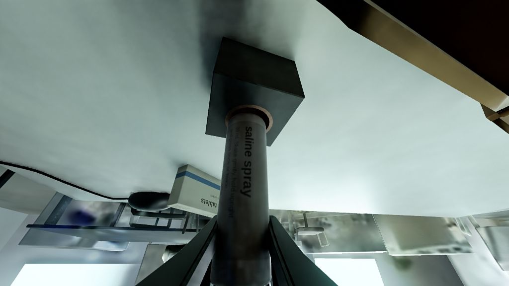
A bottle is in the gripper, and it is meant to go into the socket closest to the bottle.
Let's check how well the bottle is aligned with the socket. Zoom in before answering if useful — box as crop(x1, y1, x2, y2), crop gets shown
crop(120, 50, 330, 260)
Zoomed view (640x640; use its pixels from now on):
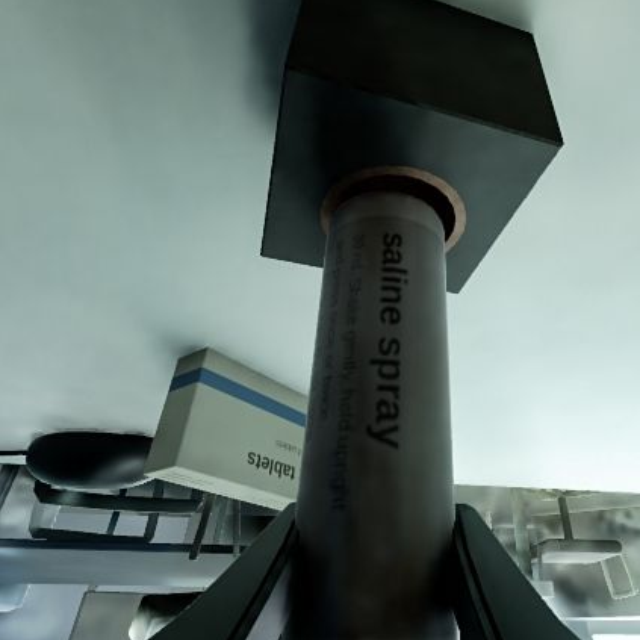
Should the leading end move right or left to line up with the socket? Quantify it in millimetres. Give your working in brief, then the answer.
Leading end at [386, 225], socket at [393, 222]
Gap along the axis ≈ 1.2 mm
Pushed straight in, it lands at [386, 222]
Its miss has a component of 6.7 px left
Scale that way ≈ 4.15 px/mm
Offset = 6.7 / 4.15 = 1.6 mm
Answer: Right, 1.6 mm
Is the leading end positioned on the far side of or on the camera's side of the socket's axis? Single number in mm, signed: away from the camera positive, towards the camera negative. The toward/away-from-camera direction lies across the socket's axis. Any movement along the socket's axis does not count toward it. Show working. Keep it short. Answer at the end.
Leading end at [386, 225], socket at [393, 222]
Gap along the axis ≈ 1.2 mm
Pushed straight in, it lands at [386, 222]
Its miss has a component of 0.3 px away from the camera
Scale that way ≈ 2.86 px/mm
Offset = 0.3 / 2.86 = 0.1 mm
Answer: 0.1
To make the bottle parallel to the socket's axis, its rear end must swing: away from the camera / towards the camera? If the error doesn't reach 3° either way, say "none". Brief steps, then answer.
If it were straight, the bottle would be seen about 47° from end-on
It's seen about 52° from end-on
Its rear end leans 52 - 47 = 5° away from the camera, so its leading end points towards the camera
Answer: Towards
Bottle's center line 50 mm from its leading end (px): [378, 437]
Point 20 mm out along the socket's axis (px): [391, 289]
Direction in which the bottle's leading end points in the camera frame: [0.01, -0.85, 0.52]
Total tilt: 5°
